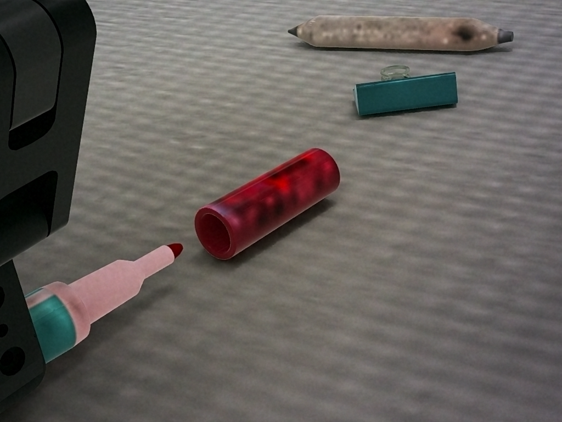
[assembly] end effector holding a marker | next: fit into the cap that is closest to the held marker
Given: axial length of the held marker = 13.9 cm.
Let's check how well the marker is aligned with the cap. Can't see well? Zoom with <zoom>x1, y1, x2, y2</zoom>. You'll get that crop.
<zoom>100, 170, 310, 380</zoom>
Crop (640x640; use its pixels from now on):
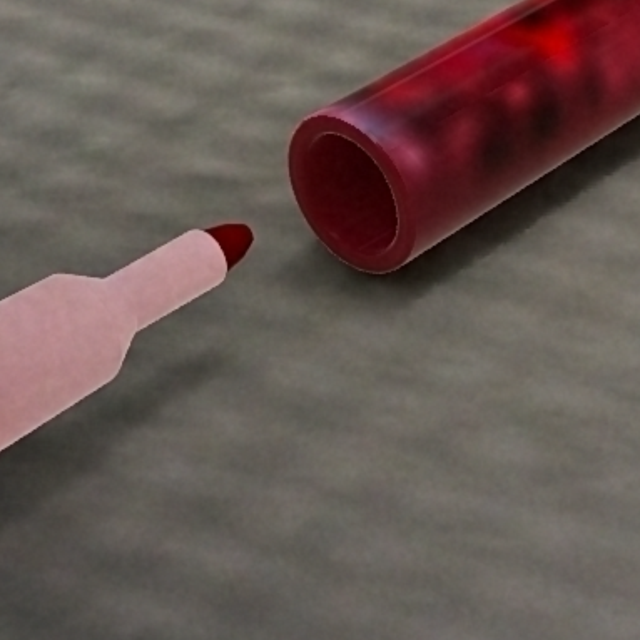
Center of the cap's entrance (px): (347, 195)
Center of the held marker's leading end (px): (245, 233)
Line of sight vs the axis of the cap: 54 degrees
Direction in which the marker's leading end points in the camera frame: [0.67, -0.39, 0.63]
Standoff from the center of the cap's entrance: 11.7 mm
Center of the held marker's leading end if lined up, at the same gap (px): (252, 251)
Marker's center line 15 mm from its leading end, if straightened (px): (117, 308)
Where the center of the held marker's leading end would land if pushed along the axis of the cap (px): (341, 178)
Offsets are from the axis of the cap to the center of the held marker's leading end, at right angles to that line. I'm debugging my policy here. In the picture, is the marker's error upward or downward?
Upward
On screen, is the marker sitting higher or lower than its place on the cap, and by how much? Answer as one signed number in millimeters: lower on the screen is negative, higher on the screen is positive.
+1.6 mm
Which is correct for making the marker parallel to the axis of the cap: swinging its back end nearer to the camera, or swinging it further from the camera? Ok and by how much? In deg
0 degrees
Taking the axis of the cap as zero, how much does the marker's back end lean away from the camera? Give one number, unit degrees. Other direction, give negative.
0
